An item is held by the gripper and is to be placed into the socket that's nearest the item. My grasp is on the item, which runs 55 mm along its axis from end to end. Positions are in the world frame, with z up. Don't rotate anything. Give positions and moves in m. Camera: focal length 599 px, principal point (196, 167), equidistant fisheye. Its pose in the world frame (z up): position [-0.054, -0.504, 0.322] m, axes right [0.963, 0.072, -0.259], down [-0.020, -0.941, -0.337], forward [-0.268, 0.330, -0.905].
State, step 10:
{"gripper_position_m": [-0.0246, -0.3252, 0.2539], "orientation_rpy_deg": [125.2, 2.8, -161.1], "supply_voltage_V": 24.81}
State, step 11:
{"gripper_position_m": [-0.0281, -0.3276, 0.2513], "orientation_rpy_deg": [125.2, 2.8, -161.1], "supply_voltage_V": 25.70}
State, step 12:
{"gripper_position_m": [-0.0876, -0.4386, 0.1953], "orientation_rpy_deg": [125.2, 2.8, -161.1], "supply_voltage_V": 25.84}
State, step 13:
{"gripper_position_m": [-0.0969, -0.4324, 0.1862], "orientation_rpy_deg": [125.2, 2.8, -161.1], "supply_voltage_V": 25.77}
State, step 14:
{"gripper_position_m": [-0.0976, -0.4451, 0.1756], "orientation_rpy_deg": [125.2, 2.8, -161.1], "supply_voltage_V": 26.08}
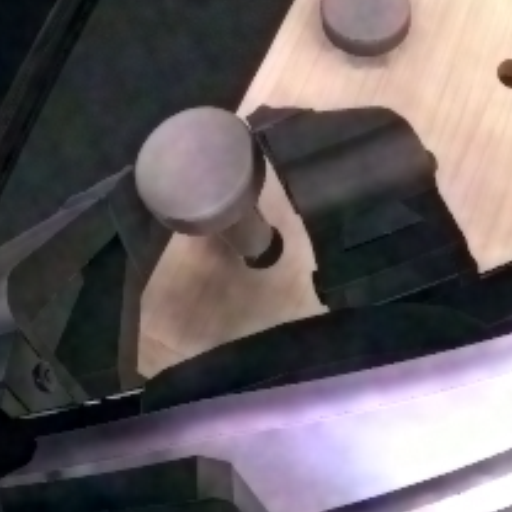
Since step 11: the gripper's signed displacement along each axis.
[-0.0695, -0.1175, -0.0757]

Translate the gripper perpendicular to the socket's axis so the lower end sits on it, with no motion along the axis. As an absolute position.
[-0.0951, -0.4474, 0.1756]
